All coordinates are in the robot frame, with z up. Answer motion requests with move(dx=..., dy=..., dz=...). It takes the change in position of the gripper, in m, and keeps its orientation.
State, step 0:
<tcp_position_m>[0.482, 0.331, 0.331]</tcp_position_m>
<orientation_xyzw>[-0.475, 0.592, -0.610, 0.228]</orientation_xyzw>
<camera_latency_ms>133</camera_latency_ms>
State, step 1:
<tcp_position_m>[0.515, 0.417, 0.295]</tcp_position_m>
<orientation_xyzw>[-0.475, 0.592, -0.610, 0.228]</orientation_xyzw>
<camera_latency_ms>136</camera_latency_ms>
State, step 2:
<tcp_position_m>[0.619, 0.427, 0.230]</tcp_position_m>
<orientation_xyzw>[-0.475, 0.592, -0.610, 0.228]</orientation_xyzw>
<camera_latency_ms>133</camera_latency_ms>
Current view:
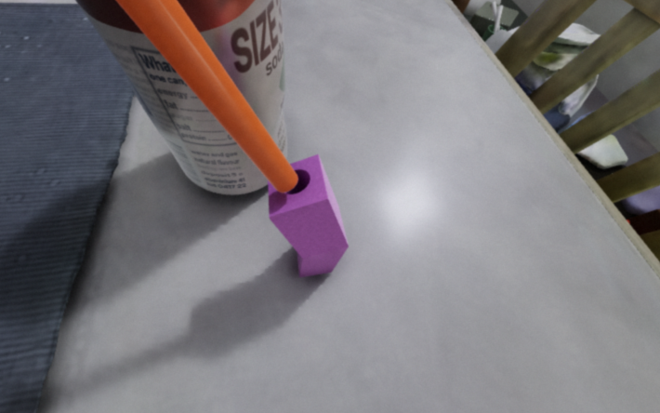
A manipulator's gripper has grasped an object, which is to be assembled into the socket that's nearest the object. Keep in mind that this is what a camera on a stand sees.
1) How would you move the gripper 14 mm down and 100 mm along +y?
move(dx=0.000, dy=0.100, dz=-0.014)
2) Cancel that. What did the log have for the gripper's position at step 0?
[0.482, 0.331, 0.331]
